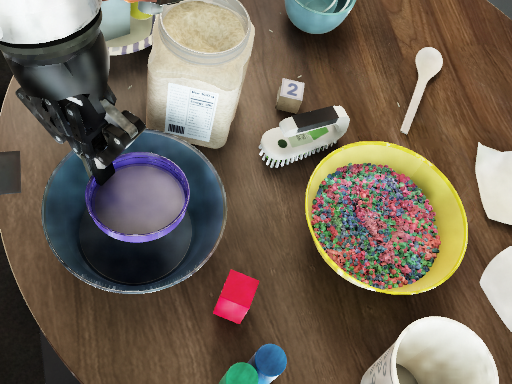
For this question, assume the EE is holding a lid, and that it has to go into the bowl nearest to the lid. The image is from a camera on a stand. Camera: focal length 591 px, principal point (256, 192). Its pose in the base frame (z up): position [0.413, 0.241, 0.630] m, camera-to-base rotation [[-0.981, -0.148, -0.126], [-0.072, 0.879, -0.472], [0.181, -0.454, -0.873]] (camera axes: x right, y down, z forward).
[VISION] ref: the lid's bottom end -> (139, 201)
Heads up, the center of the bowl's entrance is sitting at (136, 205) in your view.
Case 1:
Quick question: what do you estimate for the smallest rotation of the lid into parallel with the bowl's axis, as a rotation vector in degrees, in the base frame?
[-7, -5, 0]
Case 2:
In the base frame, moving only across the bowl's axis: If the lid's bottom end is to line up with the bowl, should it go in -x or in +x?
+x
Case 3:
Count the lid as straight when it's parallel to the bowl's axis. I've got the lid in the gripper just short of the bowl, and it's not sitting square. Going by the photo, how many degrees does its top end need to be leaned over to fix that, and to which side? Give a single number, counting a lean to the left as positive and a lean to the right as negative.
-4°
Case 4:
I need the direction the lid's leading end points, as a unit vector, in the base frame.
[-0.09, 0.12, -0.99]
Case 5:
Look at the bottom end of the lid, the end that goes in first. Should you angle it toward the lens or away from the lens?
away
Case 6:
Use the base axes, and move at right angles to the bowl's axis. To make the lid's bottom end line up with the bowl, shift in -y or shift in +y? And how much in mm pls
0.6 mm +y
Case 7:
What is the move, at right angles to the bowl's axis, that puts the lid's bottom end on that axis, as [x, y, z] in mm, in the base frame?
[2.6, 0.6, 0.0]
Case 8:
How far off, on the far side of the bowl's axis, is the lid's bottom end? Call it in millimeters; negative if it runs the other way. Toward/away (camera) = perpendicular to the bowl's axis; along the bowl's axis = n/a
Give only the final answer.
0.2
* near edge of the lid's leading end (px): (138, 243)
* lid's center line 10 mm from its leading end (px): (138, 195)
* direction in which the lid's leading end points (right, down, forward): [-0.10, 0.56, 0.82]
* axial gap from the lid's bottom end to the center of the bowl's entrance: 9.1 mm
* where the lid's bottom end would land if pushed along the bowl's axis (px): (139, 205)
